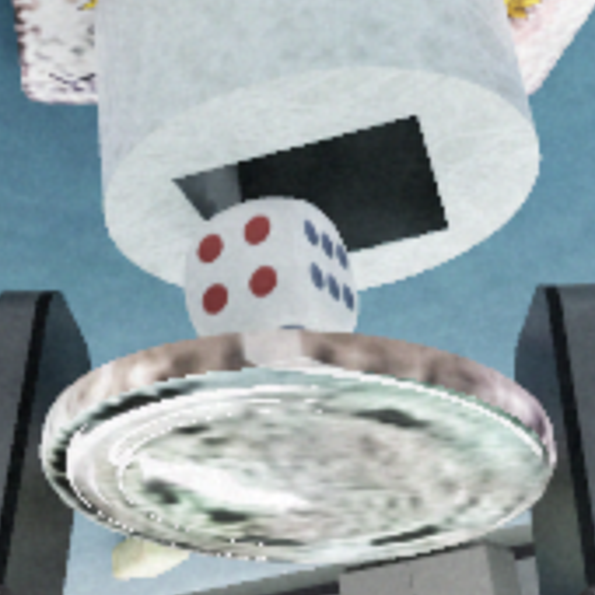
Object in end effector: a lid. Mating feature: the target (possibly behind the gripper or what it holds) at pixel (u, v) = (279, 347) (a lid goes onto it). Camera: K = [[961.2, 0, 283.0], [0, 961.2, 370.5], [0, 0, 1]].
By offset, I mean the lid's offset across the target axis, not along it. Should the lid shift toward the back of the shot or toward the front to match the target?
Toward the back
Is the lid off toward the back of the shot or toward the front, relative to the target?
Toward the front
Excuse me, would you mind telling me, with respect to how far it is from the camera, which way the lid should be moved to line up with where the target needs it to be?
Farther from the camera
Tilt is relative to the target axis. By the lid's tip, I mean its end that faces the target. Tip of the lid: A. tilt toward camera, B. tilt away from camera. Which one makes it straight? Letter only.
A
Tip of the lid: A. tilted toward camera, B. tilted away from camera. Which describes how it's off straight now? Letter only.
B
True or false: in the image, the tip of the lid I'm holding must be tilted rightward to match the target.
False
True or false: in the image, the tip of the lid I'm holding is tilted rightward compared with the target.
True
